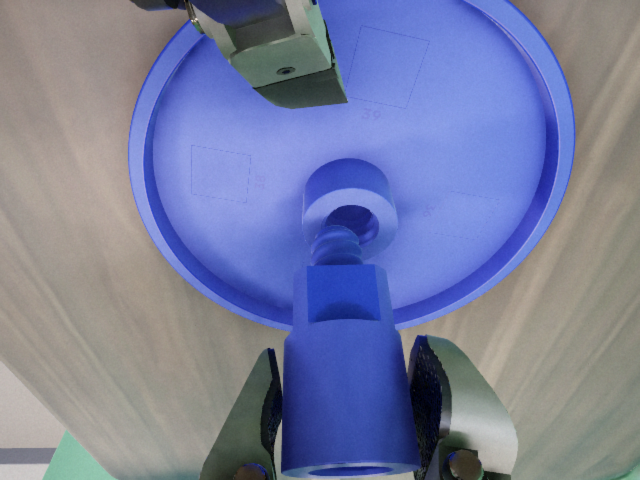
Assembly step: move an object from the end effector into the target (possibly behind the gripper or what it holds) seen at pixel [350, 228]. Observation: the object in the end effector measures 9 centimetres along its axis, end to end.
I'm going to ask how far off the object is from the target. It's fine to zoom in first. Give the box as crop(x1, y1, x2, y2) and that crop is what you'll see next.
crop(200, 140, 460, 400)
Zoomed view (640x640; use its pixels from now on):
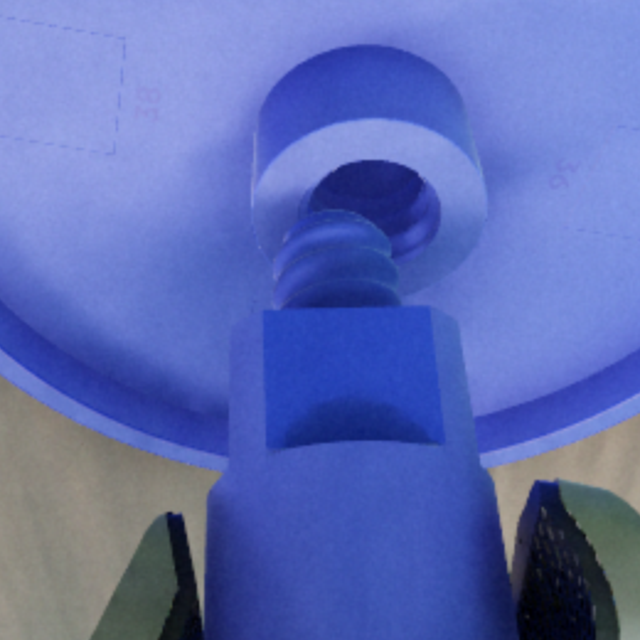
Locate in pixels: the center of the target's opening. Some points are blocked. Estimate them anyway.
[369, 216]
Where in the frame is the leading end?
[332, 237]
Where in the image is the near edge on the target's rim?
[366, 159]
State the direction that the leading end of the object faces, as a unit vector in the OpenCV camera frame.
[-0.03, -0.81, 0.58]
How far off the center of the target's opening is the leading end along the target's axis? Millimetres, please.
5 mm
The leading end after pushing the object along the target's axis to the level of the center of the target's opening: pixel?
[331, 218]
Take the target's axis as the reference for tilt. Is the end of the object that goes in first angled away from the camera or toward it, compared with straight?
toward
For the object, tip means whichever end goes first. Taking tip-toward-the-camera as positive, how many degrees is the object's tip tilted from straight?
14 degrees
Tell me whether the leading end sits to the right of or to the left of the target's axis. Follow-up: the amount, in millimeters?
left, 7 mm
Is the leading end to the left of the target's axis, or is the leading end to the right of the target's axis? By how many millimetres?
left, 7 mm
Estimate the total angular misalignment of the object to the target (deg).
14 degrees
